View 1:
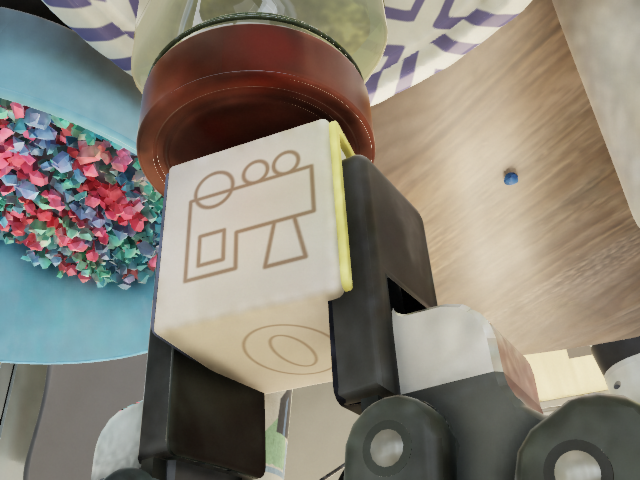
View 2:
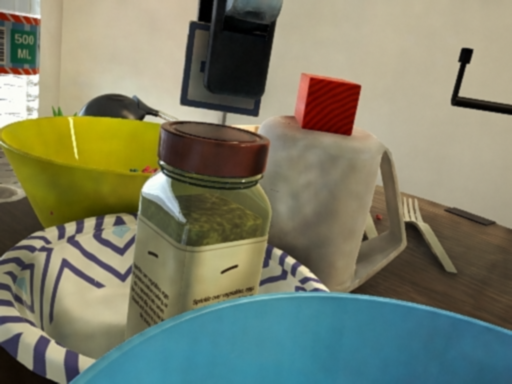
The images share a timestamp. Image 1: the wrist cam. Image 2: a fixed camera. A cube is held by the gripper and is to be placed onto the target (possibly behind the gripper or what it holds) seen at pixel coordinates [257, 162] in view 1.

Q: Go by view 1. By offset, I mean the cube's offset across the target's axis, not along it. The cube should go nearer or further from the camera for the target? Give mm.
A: Further, 2.4 mm.
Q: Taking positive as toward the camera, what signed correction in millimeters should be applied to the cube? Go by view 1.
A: -2.4 mm
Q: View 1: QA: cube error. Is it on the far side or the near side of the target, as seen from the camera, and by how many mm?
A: Near side, 2.4 mm
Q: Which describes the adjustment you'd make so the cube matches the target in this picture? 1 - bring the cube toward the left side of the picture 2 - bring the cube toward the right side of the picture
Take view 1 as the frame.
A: 1
